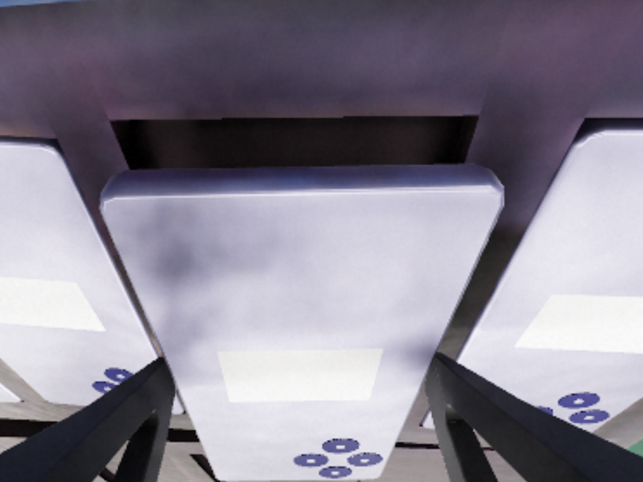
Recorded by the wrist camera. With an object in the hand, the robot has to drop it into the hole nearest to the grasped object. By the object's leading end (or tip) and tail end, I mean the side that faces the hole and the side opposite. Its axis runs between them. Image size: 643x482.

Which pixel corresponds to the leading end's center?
[298, 375]

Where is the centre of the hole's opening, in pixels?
[299, 331]

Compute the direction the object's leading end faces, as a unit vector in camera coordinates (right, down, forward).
[-0.01, -0.69, 0.73]

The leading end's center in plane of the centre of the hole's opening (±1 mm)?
No

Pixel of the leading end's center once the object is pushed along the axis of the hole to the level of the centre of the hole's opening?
[301, 336]

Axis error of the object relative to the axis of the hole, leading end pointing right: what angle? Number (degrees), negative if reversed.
-5

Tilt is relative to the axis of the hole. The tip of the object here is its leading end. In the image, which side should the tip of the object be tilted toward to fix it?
Right

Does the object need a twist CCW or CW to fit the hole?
It needs a 2° twist CCW.

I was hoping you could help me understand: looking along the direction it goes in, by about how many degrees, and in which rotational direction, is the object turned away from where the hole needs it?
2° clockwise

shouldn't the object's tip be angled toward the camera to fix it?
yes

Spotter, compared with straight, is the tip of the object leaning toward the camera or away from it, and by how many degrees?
Away from the camera, 3°

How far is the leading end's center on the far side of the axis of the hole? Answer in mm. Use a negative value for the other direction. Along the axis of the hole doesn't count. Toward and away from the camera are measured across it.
3.1

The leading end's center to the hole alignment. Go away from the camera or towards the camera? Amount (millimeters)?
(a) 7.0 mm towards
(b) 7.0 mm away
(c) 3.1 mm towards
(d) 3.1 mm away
c

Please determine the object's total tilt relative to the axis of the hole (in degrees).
6 deg
